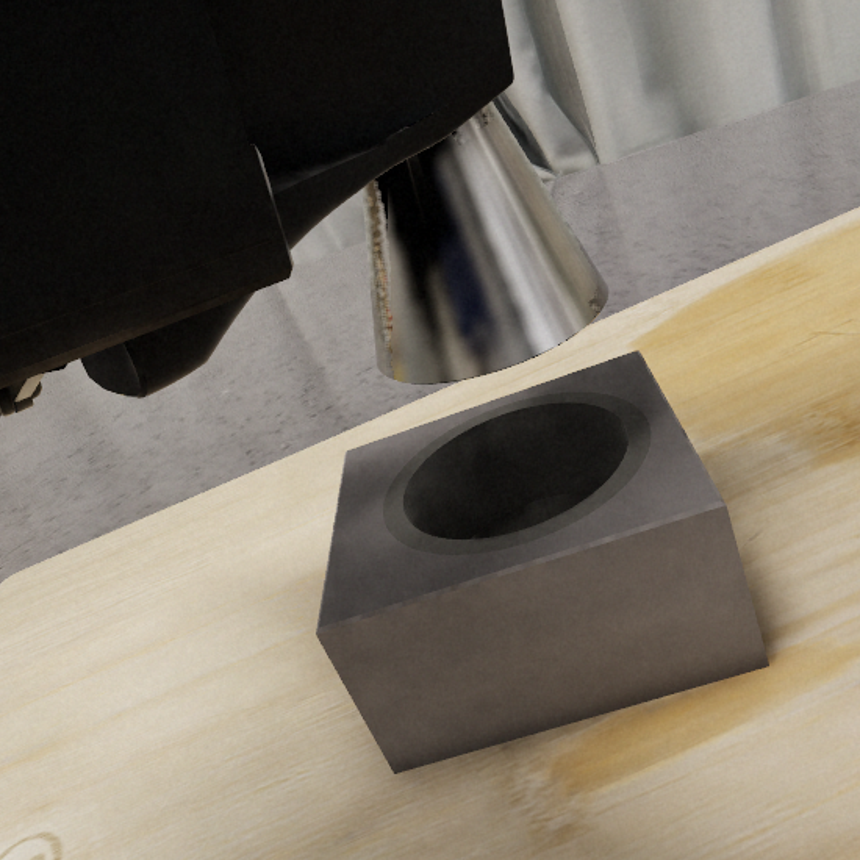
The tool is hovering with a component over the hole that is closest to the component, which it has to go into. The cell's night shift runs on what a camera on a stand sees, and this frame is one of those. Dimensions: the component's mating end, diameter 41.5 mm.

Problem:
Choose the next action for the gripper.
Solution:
Shift the component 5 mm left and 3 mm to the near side. Then slide it straight in.
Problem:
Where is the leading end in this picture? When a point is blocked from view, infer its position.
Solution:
(490,323)
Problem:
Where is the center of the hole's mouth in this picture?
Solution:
(512,465)
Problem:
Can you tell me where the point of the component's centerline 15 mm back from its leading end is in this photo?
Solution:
(463,242)
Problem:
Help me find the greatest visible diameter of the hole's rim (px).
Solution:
237 px
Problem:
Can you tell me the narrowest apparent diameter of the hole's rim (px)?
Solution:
115 px
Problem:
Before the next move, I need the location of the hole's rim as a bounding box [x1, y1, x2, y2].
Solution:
[402, 402, 628, 539]
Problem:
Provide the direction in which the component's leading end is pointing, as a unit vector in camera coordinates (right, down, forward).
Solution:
[0.32, 0.83, 0.46]
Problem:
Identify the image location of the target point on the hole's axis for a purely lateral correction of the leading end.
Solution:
(463,341)
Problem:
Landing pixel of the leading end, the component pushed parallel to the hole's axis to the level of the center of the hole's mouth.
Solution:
(535,447)
